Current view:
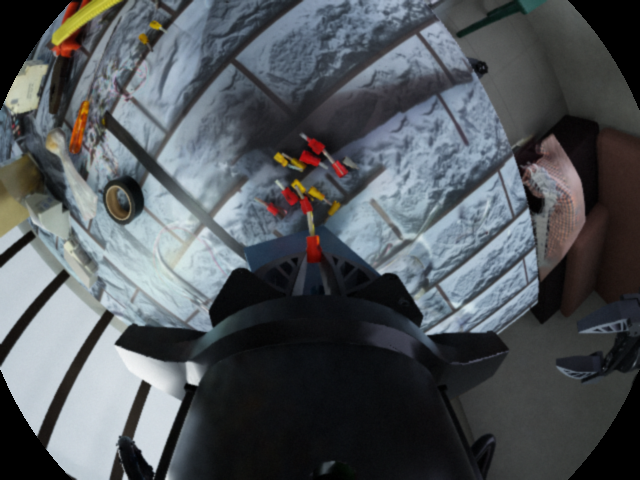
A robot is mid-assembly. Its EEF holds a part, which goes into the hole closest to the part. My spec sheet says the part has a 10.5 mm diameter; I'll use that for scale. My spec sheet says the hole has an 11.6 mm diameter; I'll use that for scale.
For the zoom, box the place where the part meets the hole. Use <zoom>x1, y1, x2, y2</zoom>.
<zoom>240, 170, 380, 310</zoom>
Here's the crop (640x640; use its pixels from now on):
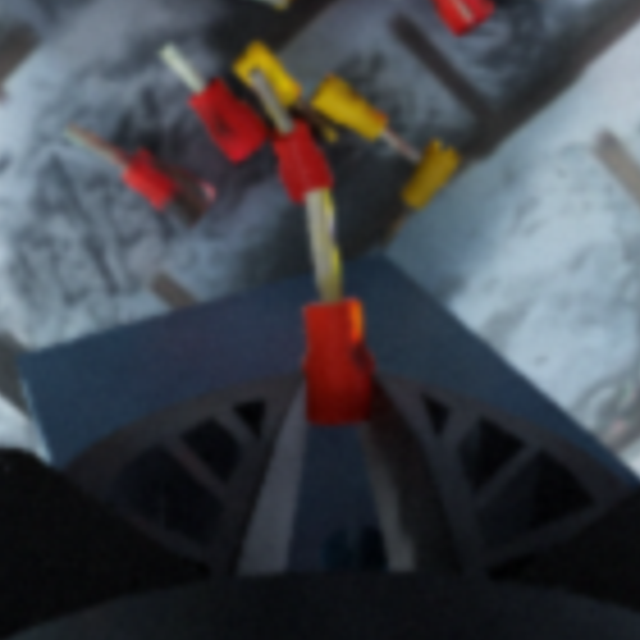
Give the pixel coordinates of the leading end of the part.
(342, 417)
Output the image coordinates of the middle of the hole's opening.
(357, 551)
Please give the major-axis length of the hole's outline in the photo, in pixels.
76 px
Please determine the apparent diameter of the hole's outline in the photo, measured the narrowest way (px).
50 px
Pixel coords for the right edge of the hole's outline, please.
(395, 547)
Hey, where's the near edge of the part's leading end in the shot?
(343, 424)
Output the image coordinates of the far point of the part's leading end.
(341, 410)
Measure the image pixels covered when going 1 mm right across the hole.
6.5
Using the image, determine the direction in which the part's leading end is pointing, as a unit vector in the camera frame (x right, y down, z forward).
[0.09, 0.99, 0.10]
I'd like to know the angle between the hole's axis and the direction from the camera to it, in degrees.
48°
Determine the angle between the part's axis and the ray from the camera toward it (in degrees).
79°
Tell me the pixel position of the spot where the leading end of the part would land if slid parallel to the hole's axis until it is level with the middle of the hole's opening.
(356, 539)
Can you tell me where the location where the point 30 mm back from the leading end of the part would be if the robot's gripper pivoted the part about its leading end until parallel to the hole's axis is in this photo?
(322, 226)
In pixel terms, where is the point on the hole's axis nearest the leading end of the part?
(343, 428)
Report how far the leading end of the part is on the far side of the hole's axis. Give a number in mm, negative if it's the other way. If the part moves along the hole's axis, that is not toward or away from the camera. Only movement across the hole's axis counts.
2.8
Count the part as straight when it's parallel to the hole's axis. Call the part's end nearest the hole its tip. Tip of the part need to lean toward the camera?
No
